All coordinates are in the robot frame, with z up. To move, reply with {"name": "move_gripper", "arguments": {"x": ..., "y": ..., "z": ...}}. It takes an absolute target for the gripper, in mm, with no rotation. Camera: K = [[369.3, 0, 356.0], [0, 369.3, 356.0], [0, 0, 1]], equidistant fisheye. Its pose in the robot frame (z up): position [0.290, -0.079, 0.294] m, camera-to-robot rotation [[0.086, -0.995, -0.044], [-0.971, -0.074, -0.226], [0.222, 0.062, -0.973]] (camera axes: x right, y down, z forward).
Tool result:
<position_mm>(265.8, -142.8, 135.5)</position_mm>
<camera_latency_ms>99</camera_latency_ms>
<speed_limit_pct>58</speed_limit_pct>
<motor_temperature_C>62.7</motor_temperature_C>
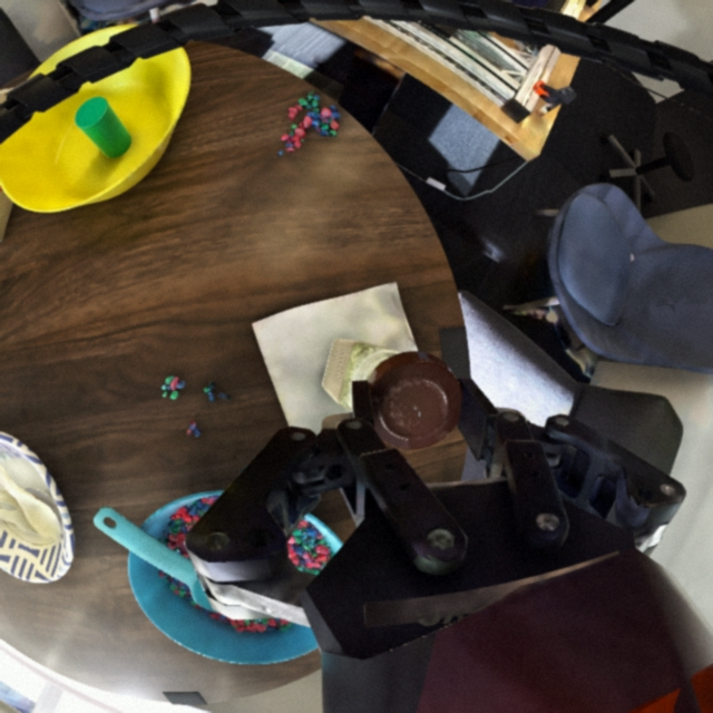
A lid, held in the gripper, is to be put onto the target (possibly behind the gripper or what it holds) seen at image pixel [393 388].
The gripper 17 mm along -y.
{"name": "move_gripper", "arguments": {"x": 265.8, "y": -159.8, "z": 135.5}}
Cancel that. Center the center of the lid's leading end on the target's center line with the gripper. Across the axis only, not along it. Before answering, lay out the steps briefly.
Now at (265.8, -142.8, 135.5)
Move by (0.2, 0.2, 0.0)
x: 265.8 + 0.2 = 266.0
y: -142.8 + 0.2 = -142.6
z: 135.5 + 0.0 = 135.5
Final answer: {"name": "move_gripper", "arguments": {"x": 266.0, "y": -142.6, "z": 135.5}}
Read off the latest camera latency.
99 ms
